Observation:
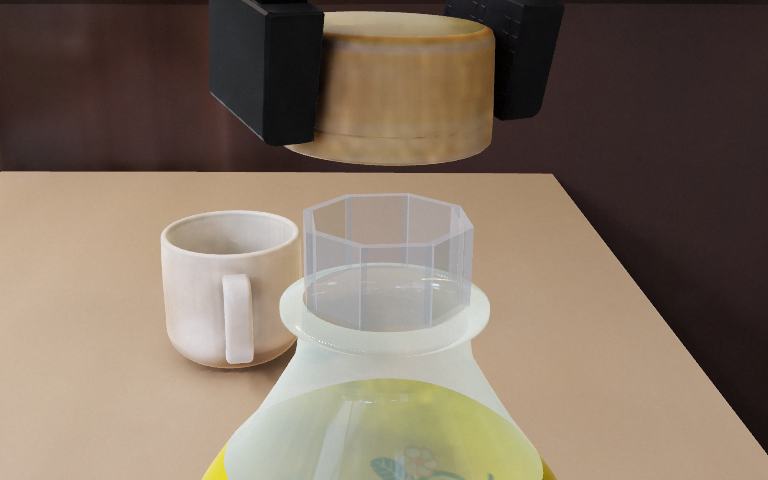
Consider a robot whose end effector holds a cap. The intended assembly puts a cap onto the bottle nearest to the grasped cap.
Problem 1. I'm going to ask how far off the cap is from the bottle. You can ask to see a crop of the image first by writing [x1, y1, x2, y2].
[200, 0, 530, 330]
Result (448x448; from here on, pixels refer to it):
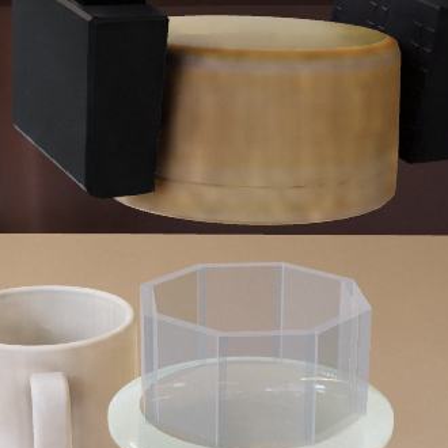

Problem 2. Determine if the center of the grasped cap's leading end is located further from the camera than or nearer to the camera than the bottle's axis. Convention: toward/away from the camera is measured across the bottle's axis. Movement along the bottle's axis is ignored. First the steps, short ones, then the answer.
Lower end at (247, 186), bottle at (253, 295)
Gap along the axis ≈ 11.7 mm
Pushed straight on, it lands at (245, 290)
Its miss has a component of 5.0 px further from the camera
Scale that way ≈ 2.93 px/mm
Offset = 5.0 / 2.93 = 1.7 mm
Answer: further

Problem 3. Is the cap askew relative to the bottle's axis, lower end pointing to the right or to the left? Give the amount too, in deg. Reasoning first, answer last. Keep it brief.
Lower end at (247, 186)
10 mm back along its center line: (250, 92)
If it were straight, that would be at (248, 92)
The difference has a component of 1.5 px to the right
At about 9.6 px/mm, that's 1.5 / 9.6 = 0.2 mm
Its top leans asin(0.2 / 10) = 1° that way, so its lower end points to the left
Answer: 1° left

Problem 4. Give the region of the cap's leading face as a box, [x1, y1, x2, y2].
[99, 154, 394, 226]

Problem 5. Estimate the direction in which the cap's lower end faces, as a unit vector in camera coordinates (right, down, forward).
[-0.03, 0.94, 0.34]

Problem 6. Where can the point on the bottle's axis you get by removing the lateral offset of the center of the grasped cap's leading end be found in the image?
(255, 190)
